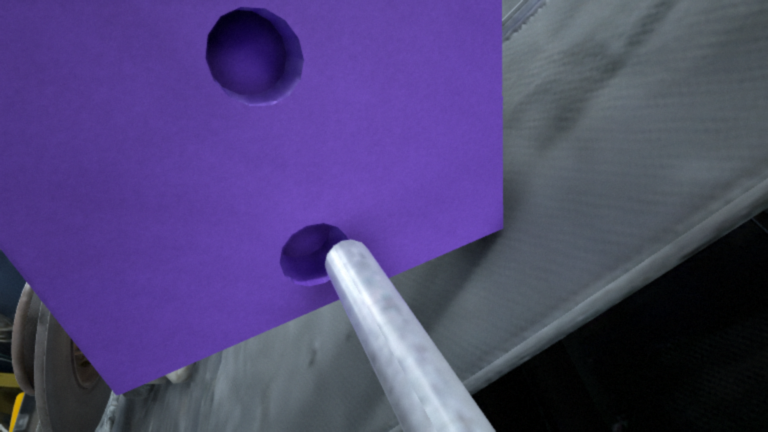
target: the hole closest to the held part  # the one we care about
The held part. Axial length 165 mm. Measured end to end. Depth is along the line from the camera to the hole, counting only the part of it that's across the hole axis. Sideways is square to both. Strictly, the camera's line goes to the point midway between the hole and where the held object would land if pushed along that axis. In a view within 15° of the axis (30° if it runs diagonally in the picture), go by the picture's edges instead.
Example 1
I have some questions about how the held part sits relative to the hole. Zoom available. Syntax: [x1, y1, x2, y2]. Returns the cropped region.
[200, 140, 480, 420]
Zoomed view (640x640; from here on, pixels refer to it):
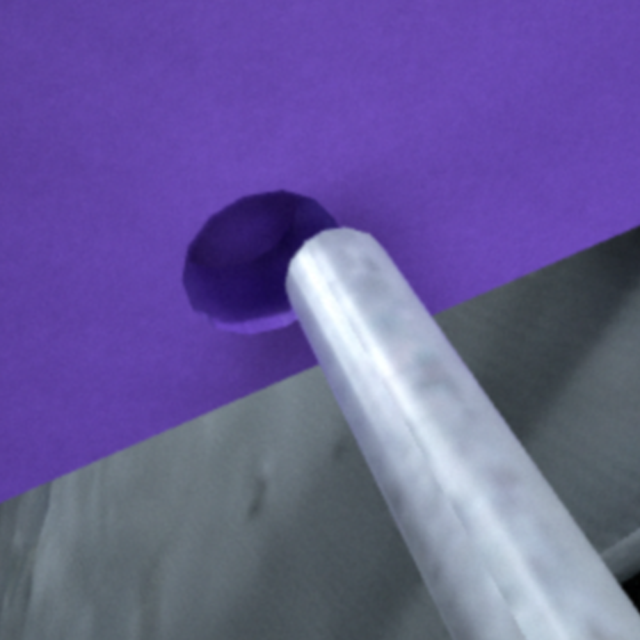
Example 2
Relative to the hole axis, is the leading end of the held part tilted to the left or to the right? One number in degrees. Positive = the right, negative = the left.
+4
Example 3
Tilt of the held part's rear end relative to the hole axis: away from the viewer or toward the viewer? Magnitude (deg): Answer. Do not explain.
0°
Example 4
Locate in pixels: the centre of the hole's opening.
[265, 264]
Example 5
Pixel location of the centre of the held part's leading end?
[332, 266]
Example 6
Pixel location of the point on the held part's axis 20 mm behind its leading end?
[417, 418]
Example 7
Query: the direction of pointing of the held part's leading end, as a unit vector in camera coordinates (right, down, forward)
[-0.37, -0.44, 0.82]
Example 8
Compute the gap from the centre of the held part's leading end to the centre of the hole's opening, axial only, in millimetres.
6.0 mm
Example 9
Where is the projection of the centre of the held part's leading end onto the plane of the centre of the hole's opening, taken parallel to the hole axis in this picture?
[310, 235]
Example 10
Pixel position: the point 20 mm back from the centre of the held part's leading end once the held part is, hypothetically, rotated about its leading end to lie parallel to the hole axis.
[432, 406]
